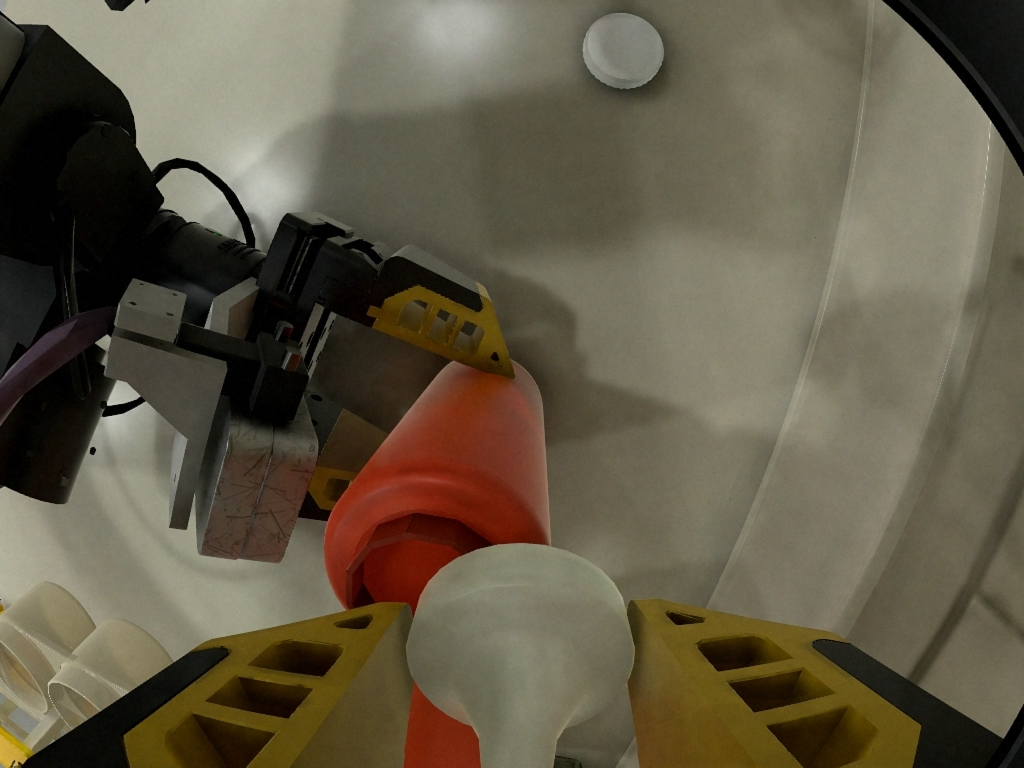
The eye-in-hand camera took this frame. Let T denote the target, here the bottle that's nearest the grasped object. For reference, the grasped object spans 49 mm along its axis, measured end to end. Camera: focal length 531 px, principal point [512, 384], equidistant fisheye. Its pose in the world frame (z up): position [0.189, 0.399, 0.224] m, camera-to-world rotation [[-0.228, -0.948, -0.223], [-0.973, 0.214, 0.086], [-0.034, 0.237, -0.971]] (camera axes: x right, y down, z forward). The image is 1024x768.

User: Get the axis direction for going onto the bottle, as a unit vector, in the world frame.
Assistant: [0.00, 0.00, -1.00]
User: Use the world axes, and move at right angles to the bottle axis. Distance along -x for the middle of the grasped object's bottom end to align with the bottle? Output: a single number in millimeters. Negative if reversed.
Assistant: -3.4
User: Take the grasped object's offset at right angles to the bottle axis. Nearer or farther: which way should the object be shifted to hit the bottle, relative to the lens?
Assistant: Farther
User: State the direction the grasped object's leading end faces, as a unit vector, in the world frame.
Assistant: [0.02, 0.00, -1.00]
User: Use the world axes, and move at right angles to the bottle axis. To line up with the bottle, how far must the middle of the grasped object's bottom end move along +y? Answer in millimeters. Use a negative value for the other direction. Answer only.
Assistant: 20.2
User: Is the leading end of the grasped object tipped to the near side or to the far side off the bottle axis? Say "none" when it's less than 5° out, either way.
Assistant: none
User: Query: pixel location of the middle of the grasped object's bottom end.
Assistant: [521, 626]
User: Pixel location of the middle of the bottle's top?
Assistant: [423, 604]
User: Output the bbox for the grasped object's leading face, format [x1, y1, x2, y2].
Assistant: [417, 539, 625, 694]
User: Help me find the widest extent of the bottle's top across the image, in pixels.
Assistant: 164 px
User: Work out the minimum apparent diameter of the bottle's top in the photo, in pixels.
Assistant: 123 px
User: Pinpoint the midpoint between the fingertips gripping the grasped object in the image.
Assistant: [519, 626]
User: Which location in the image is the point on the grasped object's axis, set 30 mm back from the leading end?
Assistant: [517, 750]
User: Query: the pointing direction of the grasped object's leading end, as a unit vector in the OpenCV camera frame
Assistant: [0.03, -0.26, 0.97]
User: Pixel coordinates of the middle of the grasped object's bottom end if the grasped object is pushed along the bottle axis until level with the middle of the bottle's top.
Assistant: [521, 603]
